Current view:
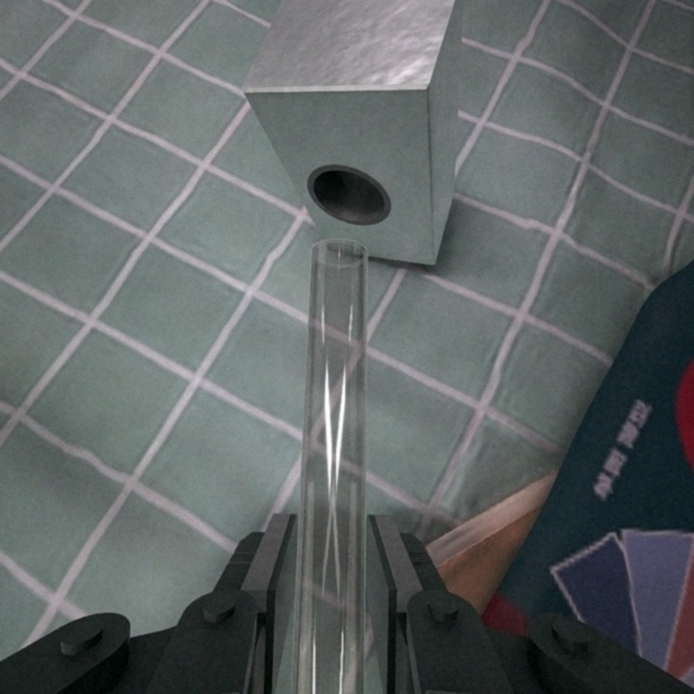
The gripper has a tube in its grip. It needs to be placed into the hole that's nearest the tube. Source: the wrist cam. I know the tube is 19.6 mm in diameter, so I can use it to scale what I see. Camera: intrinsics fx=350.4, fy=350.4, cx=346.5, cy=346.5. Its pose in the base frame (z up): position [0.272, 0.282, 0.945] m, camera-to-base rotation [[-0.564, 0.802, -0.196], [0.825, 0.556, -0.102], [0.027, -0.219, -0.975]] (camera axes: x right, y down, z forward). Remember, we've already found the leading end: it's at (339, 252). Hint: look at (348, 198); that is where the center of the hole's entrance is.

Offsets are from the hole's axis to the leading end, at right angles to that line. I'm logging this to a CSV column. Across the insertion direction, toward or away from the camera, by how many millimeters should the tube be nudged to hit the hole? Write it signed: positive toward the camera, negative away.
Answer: 12.6

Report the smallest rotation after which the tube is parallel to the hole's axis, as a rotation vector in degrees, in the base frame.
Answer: [0, 0, -16]

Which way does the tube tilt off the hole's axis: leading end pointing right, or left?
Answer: Left

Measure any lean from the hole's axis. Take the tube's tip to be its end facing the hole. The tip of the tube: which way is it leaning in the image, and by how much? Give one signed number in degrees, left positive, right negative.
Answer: 16°

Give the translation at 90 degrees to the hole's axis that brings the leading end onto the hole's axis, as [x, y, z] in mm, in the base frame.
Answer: [0.2, -0.6, 12.9]

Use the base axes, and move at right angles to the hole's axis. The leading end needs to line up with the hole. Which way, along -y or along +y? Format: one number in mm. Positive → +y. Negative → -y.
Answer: -0.6

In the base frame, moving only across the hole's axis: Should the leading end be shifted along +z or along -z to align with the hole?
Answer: +z
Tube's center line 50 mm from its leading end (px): (335, 402)
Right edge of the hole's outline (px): (383, 211)
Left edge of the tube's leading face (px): (310, 249)
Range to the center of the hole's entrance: 11.7 cm
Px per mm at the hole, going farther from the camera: 2.0
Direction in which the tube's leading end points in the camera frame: [0.02, -0.97, 0.22]
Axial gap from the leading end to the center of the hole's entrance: 11.8 mm
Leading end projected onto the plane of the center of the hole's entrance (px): (349, 222)
